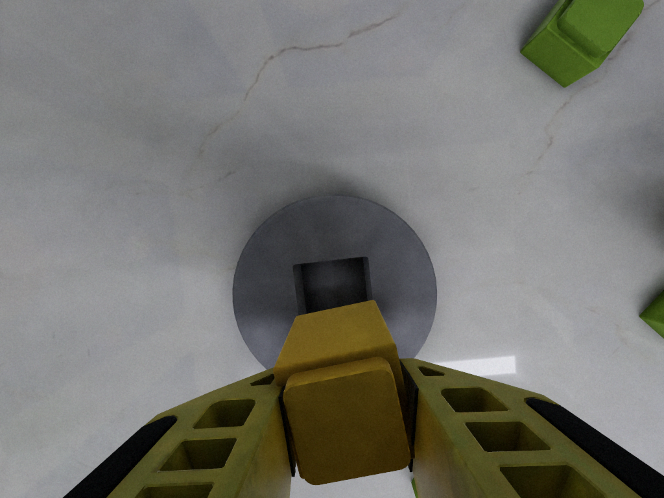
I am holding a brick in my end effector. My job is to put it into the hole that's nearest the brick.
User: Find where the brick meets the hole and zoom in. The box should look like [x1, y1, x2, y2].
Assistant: [240, 150, 510, 420]
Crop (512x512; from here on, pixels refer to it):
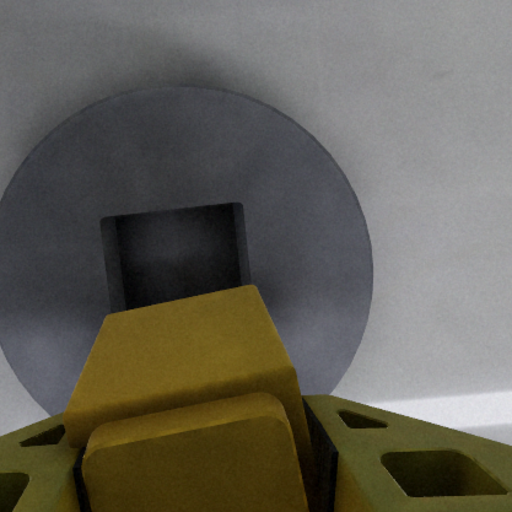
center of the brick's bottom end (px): (196,372)
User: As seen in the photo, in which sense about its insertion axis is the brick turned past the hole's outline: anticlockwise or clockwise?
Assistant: anticlockwise
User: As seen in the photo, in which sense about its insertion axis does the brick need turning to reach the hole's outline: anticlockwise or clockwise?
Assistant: clockwise
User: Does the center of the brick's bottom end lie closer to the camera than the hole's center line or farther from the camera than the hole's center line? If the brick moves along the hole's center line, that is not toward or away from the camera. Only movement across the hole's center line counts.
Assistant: farther
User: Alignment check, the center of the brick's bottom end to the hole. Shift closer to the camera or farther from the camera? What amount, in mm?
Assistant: closer, 15.5 mm
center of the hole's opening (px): (178,280)
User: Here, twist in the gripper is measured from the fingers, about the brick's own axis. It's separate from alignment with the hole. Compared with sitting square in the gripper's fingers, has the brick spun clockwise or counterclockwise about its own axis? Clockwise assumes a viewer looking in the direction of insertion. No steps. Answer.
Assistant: counterclockwise
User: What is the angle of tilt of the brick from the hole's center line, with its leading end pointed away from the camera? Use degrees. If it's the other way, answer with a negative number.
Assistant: -1
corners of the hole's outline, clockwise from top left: (99,217), (242,201), (257,341), (116,356)
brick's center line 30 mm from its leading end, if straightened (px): (202,457)
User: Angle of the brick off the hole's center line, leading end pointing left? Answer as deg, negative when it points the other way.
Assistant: -1
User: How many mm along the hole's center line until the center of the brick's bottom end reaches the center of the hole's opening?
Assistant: Hard to tell from nearly end-on: about 4 to 17 mm. A look from the side would settle it.
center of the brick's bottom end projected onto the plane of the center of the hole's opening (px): (194,344)
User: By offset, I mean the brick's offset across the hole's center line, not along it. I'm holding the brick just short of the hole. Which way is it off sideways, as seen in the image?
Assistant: Right.
